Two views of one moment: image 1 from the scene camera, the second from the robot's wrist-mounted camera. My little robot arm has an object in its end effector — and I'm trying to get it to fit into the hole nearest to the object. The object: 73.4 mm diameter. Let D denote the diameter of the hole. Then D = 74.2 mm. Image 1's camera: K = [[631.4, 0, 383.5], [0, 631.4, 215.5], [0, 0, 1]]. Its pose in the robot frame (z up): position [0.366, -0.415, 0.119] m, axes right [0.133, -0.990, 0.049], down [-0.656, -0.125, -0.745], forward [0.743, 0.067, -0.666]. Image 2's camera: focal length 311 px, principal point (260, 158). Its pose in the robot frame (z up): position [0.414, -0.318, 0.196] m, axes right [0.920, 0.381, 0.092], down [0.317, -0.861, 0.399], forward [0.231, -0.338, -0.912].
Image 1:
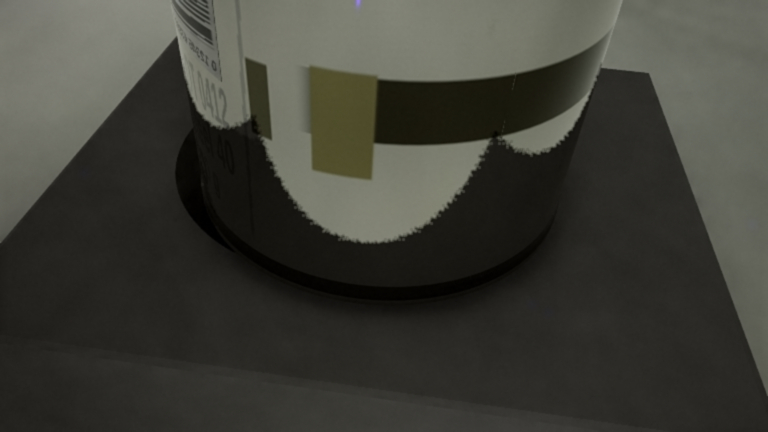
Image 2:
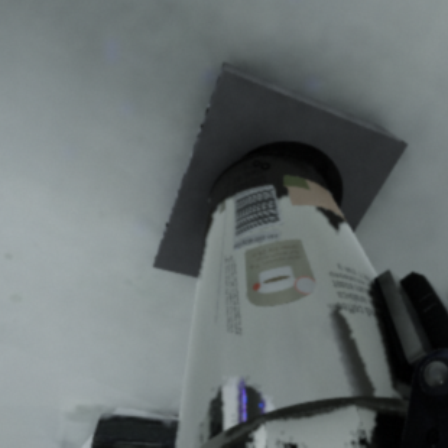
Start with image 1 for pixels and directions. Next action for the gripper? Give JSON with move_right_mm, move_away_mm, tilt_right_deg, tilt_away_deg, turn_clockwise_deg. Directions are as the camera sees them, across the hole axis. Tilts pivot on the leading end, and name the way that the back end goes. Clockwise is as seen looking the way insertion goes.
{"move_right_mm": -6.9, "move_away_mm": 6.9, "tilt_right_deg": -1, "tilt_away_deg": 1, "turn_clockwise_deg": 0}
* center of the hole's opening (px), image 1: (350, 155)
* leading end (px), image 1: (381, 169)
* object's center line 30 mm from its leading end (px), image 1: (390, 38)
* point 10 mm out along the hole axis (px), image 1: (350, 116)
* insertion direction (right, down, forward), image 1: [-0.05, 0.74, 0.67]
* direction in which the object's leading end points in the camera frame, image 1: [-0.06, 0.74, 0.67]
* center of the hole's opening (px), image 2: (282, 198)
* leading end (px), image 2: (269, 208)
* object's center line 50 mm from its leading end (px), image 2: (280, 268)
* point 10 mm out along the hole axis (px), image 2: (285, 208)
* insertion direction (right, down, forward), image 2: [-0.09, -0.40, 0.91]
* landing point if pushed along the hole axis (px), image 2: (268, 206)
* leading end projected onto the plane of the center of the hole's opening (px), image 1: (381, 175)
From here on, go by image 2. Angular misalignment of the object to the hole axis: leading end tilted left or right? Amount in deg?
right, 1 degree
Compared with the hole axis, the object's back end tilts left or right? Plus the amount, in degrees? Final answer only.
left, 1 degree
